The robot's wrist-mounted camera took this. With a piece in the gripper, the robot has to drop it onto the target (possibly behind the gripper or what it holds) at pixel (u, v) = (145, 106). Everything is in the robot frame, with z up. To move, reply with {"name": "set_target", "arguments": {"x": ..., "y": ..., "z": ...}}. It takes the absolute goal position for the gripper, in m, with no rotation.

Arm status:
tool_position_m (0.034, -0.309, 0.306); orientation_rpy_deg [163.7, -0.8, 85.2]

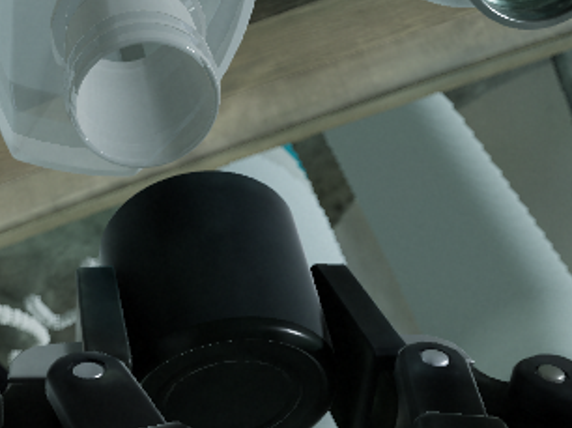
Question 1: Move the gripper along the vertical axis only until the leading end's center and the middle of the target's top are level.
{"name": "set_target", "arguments": {"x": 0.034, "y": -0.309, "z": 0.273}}
